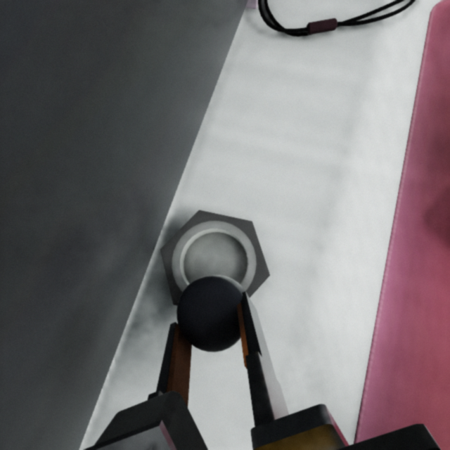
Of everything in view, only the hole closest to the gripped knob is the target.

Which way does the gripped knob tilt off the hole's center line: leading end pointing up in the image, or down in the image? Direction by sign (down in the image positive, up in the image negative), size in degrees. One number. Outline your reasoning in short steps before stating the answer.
Leading end at (218, 309)
20 mm back along its center line: (209, 314)
If it were straight, that would be at (214, 311)
The difference has a component of 3.5 px down in the image
At about 1.81 px/mm, that's 3.5 / 1.81 = 1.9 mm
Its rear end leans asin(1.9 / 20) = 5° that way, so its leading end points up in the image
So: -5
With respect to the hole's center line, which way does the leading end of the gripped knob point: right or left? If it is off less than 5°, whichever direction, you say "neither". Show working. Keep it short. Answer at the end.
Leading end at (218, 309)
20 mm back along its center line: (209, 314)
If it were straight, that would be at (214, 311)
The difference has a component of 5.5 px left
At about 1.72 px/mm, that's 5.5 / 1.72 = 3.2 mm
Its rear end leans asin(3.2 / 20) = 9° that way, so its leading end points right
So: Right
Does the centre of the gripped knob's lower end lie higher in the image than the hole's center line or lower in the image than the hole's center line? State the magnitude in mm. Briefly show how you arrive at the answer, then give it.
Leading end at (218, 309), hole at (213, 261)
Gap along the axis ≈ 17.4 mm
Pushed straight in, it lands at (220, 308)
Its miss has a component of 46.5 px down in the image
Scale that way ≈ 1.43 px/mm
Offset = 46.5 / 1.43 = 32.5 mm
So: Lower, 32.5 mm
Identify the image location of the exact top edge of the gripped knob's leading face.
(217, 274)
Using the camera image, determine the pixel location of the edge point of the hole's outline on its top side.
(213, 228)
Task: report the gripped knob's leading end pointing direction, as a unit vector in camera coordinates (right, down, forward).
[0.24, 0.13, 0.96]
